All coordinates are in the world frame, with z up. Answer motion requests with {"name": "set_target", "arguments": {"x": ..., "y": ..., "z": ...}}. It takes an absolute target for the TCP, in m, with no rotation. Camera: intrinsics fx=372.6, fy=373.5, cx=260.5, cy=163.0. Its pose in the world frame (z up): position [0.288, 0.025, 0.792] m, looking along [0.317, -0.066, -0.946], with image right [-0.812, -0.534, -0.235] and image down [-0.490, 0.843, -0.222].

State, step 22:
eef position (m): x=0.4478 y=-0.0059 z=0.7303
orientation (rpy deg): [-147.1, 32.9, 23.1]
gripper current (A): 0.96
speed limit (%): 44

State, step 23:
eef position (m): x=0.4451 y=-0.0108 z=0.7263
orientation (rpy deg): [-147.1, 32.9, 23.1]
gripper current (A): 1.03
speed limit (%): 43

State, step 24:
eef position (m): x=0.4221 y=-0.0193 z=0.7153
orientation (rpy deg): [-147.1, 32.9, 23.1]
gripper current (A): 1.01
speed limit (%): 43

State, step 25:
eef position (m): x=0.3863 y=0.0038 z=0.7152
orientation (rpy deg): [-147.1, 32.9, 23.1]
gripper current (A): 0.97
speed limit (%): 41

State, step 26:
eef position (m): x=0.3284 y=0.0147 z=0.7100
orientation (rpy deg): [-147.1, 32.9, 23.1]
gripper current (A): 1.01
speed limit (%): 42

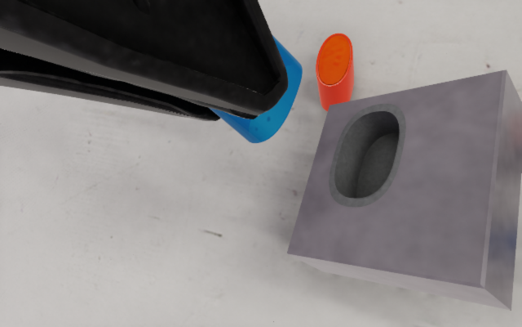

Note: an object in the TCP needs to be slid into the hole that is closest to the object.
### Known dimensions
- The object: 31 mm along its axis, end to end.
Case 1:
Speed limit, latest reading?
42%
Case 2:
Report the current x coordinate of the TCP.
0.3284
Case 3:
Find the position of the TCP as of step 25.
x=0.3863 y=0.0038 z=0.7152
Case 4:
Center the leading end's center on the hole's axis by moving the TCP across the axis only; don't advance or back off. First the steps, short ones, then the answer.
Now at x=0.3284 y=0.0147 z=0.7100
Move by x=-0.0013 y=-0.0065 z=0.0010
x: 0.3284 - 0.0013 = 0.3271
y: 0.0147 - 0.0065 = 0.0082
z: 0.7100 + 0.0010 = 0.7110
=> {"name": "set_target", "arguments": {"x": 0.3271, "y": 0.0082, "z": 0.7110}}
